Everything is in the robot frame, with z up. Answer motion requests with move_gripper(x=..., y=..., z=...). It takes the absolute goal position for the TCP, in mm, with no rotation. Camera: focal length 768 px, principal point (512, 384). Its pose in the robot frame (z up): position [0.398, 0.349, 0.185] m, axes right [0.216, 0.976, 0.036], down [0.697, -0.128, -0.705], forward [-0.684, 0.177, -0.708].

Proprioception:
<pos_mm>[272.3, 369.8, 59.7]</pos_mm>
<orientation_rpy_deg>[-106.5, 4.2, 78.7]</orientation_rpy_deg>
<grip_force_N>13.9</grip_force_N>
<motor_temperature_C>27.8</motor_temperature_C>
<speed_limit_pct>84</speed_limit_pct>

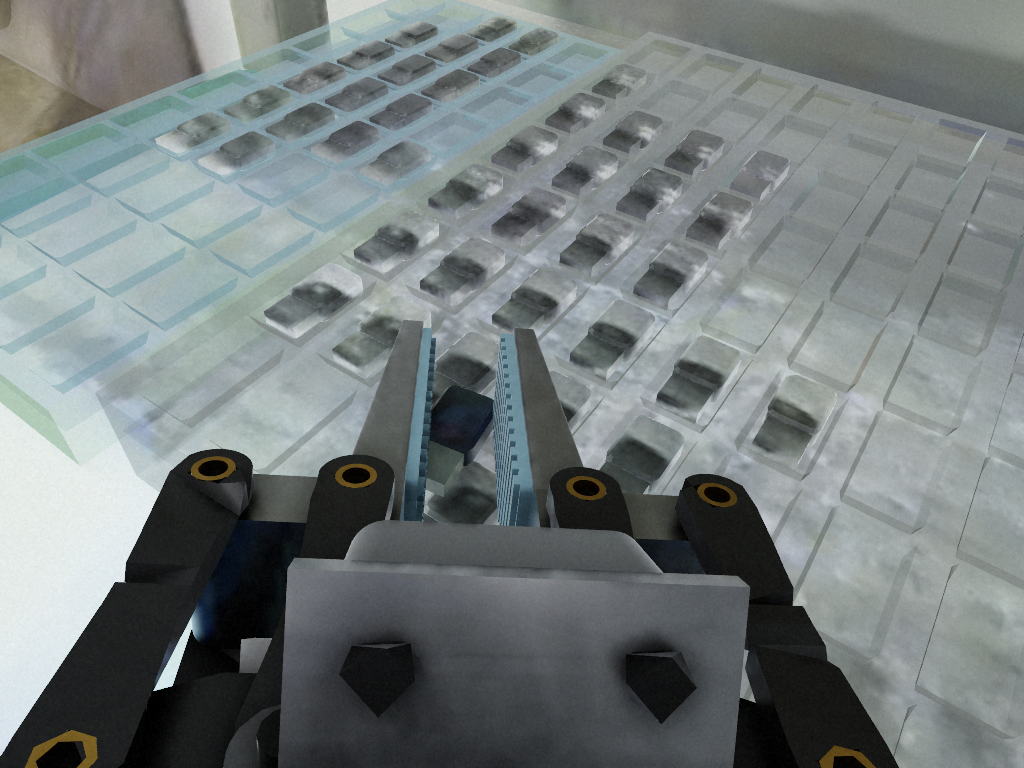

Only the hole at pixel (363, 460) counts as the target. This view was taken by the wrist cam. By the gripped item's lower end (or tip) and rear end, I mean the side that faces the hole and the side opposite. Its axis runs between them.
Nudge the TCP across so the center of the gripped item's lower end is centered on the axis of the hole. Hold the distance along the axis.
move_gripper(x=267.6, y=349.5, z=59.7)
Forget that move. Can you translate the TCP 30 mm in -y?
move_gripper(x=272.3, y=339.8, z=59.7)
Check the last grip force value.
13.9 N
